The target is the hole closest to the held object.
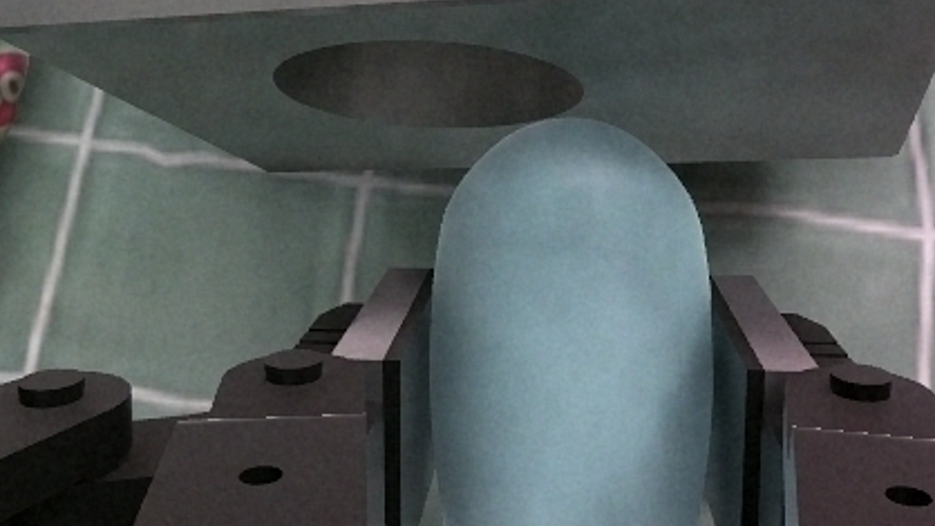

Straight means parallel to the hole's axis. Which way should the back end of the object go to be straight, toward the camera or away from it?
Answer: Away from the camera, by 7°.
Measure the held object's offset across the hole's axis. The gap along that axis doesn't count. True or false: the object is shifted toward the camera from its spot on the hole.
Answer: False
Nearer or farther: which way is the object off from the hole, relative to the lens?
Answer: Farther
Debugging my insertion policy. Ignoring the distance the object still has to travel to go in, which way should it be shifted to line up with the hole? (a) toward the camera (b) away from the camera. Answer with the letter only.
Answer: a
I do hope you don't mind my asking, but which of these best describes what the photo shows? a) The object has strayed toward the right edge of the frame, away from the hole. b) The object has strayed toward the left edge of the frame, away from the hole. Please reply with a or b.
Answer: a
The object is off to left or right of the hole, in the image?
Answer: Right
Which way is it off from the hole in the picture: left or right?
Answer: Right
